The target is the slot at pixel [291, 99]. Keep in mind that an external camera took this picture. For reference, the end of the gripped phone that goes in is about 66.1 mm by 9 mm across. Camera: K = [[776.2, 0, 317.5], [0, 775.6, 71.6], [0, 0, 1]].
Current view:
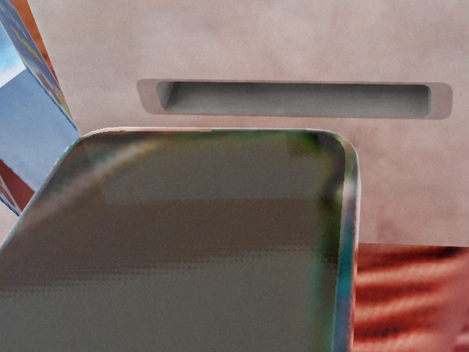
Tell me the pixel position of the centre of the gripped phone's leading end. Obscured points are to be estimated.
(217, 139)
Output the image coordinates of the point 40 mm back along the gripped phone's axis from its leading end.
(164, 289)
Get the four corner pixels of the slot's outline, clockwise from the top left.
(153, 81), (432, 84), (430, 117), (162, 112)
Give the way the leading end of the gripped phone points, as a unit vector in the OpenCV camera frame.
[0.13, -0.60, 0.79]
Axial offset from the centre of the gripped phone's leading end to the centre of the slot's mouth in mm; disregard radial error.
22.0 mm
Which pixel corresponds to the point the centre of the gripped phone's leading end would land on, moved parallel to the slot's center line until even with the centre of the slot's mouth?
(235, 73)
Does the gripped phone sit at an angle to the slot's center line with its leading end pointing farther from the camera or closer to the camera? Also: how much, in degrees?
farther, 3°
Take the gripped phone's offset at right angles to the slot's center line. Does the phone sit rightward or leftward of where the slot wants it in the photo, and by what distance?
Leftward, 14.7 mm
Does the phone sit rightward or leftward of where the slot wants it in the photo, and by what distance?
Leftward, 14.7 mm
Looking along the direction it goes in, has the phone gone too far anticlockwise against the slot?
Yes
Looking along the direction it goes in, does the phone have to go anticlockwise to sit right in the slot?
No
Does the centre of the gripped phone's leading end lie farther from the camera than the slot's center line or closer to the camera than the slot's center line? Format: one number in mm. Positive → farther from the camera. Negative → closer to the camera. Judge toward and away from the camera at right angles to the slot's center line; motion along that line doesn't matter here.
-4.2
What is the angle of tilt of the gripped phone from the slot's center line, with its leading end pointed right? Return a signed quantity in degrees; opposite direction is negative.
3
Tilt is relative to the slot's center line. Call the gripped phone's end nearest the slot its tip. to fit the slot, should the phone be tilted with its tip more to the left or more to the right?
left
